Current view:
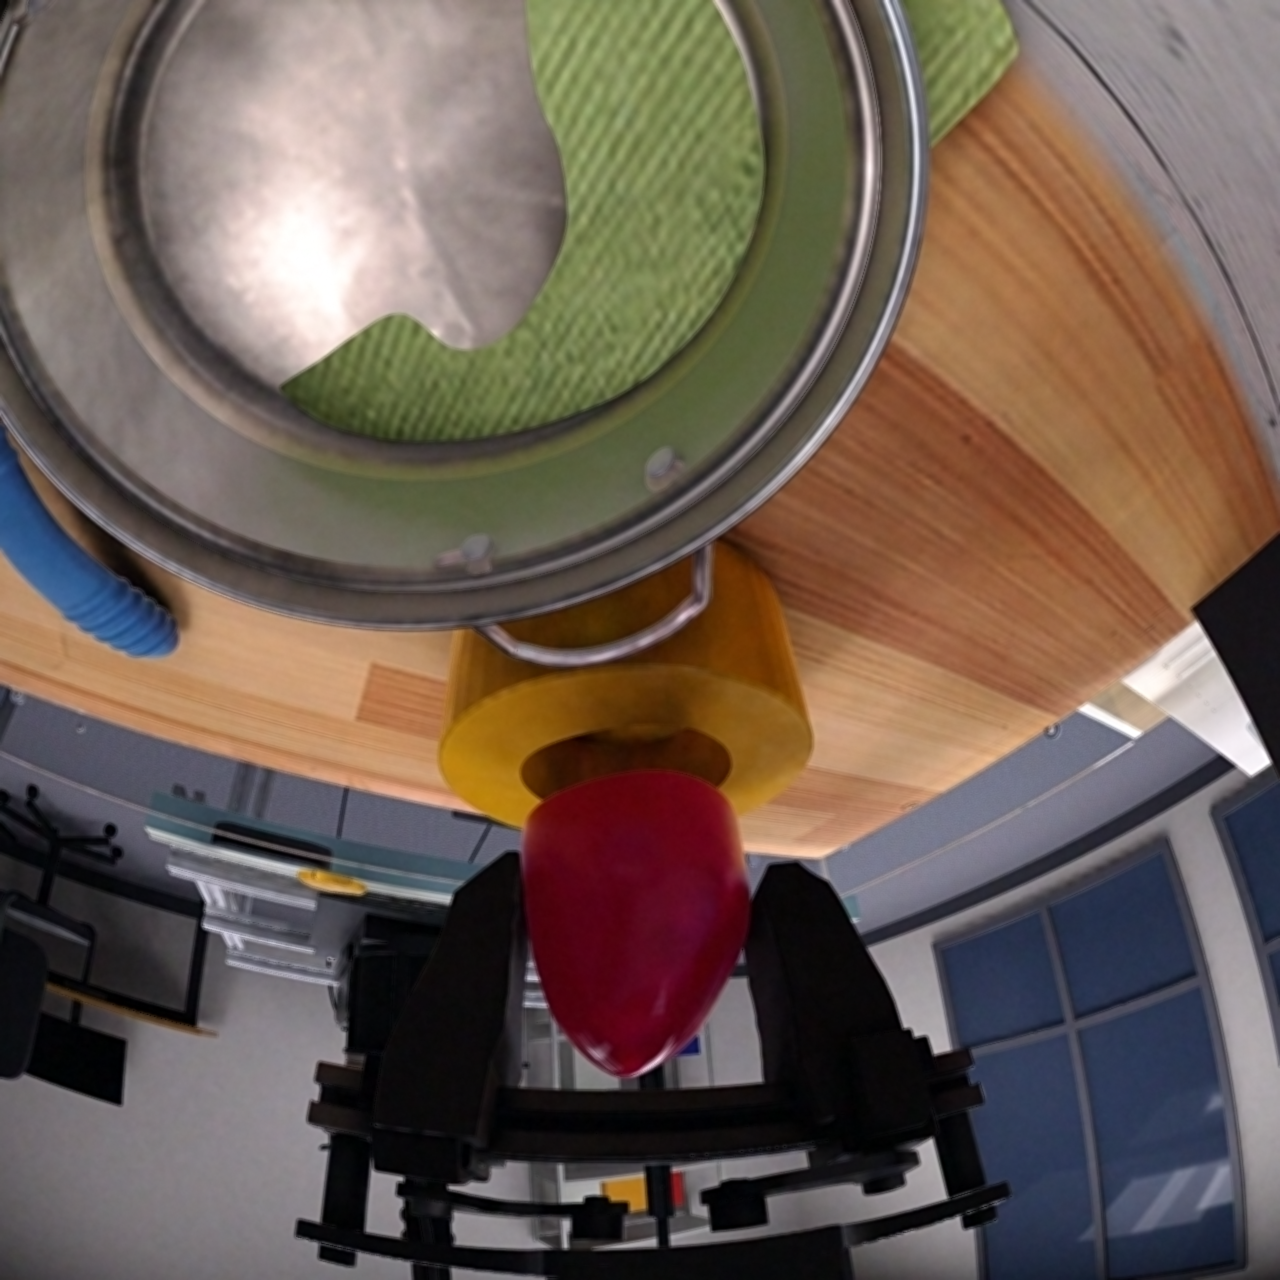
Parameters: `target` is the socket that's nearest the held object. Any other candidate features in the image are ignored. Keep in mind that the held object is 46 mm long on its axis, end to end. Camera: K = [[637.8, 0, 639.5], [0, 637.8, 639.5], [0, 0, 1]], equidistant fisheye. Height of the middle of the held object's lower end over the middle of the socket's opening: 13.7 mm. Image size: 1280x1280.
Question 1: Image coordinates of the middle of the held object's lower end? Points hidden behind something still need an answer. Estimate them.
(632, 839)
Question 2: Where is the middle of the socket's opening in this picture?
(627, 776)
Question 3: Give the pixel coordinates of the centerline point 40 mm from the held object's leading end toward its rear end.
(643, 1033)
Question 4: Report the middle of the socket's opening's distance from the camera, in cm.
13.1 cm
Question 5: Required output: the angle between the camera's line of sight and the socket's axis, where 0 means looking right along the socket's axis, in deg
64 deg
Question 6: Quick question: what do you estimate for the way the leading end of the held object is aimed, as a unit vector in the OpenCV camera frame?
[-0.05, -0.57, 0.82]
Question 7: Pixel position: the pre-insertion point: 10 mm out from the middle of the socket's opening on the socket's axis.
(629, 822)
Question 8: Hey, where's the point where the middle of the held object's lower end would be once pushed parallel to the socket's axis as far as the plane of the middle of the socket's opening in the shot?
(628, 777)
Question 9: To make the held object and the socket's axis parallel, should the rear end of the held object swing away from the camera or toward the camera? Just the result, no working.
Away
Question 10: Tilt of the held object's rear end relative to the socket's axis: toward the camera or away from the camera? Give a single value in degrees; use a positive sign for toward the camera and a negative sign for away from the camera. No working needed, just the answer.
+17
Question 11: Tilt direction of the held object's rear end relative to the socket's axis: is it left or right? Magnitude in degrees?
0 deg
